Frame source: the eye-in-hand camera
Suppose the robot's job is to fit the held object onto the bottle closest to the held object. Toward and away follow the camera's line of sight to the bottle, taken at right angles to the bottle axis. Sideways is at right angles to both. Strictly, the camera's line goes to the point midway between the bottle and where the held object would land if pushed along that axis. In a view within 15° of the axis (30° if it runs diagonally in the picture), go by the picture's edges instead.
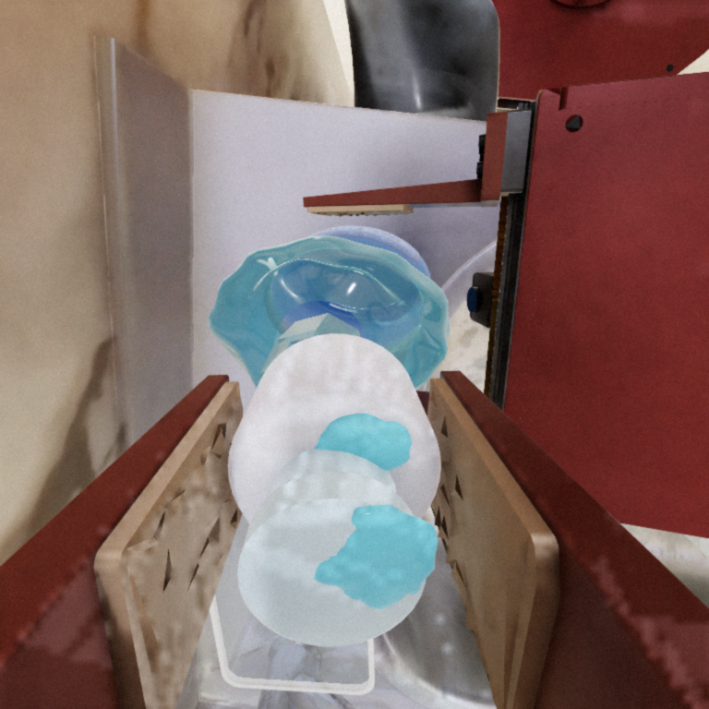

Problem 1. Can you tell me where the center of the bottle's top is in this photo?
(311, 380)
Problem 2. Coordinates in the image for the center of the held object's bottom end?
(336, 411)
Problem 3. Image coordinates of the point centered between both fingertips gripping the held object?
(336, 436)
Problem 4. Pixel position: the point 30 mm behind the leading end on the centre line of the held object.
(334, 522)
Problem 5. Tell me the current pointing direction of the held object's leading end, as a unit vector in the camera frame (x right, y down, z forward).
[-0.04, -0.31, 0.95]
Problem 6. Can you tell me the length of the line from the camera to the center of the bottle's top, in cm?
9.9 cm
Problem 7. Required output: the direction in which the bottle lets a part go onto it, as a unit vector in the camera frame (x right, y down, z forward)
[0.08, -0.29, 0.95]
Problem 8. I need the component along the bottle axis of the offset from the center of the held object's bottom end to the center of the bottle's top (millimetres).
21.0 mm
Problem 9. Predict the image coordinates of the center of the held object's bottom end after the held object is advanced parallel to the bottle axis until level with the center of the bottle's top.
(347, 374)
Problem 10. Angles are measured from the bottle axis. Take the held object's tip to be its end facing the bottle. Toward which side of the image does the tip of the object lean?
Left
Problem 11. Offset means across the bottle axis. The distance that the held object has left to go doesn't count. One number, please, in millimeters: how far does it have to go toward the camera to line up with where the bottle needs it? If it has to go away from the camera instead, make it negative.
-5.0 mm
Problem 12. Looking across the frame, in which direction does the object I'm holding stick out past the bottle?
To the right.
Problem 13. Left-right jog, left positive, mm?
7.6 mm
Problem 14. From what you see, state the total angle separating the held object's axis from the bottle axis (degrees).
7°
